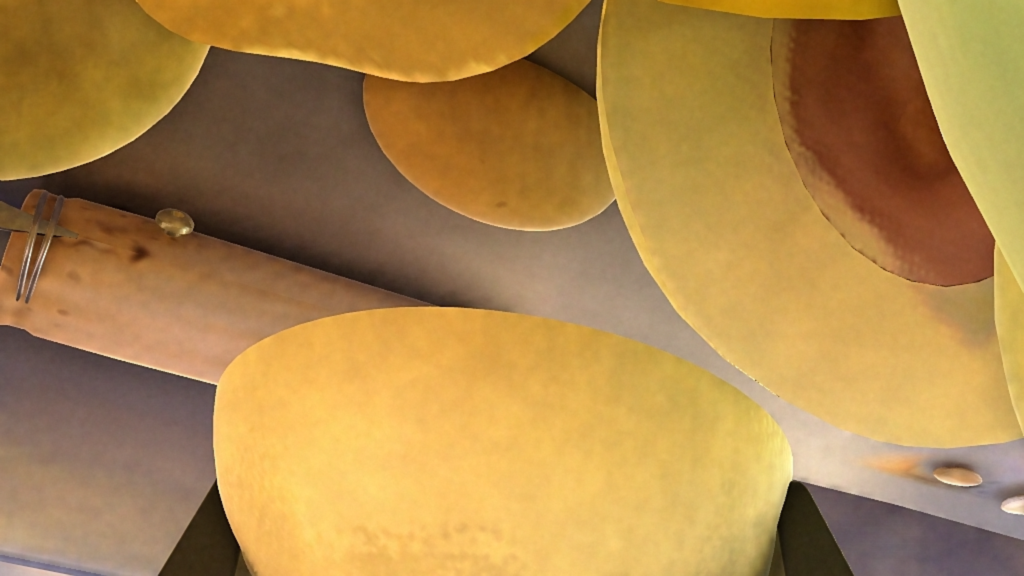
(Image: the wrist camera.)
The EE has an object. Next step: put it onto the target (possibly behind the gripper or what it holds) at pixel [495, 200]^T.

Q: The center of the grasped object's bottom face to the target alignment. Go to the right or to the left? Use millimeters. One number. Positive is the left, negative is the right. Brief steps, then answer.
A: Leading end at x=512, y=449, target at x=495, y=200
Gap along the axis ≈ 35.9 mm
Pushed straight on, it lands at x=532, y=203
Its miss has a component of 36.8 px to the right
Scale that way ≈ 7.36 px/mm
Offset = 36.8 / 7.36 = 5.0 mm
Answer: +5.0
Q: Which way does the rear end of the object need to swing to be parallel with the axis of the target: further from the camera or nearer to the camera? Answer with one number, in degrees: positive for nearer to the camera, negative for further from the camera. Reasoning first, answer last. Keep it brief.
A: If it were straight, the object would be seen about 68° from end-on
It's seen about 64° from end-on
Its rear end leans 68 - 64 = 4° nearer to the camera, so its leading end points further from the camera
Answer: -4
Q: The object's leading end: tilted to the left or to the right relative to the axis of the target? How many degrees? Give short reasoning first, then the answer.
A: Leading end at x=512, y=449
10 mm back along its center line: x=508, y=529
If it were straight, that would be at x=506, y=531
The difference has a component of 1.8 px to the right
At about 8.79 px/mm, that's 1.8 / 8.79 = 0.2 mm
Its rear end leans asin(0.2 / 10) = 1° that way, so its leading end points to the left
Answer: Left, 1°
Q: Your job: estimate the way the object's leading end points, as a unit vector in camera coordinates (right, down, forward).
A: [0.05, -0.83, 0.56]
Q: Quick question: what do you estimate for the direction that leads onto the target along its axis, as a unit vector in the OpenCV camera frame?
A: [0.08, -0.85, 0.51]
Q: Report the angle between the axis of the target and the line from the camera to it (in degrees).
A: 55°
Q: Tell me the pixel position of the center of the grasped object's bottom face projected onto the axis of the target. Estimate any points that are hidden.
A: x=470, y=445
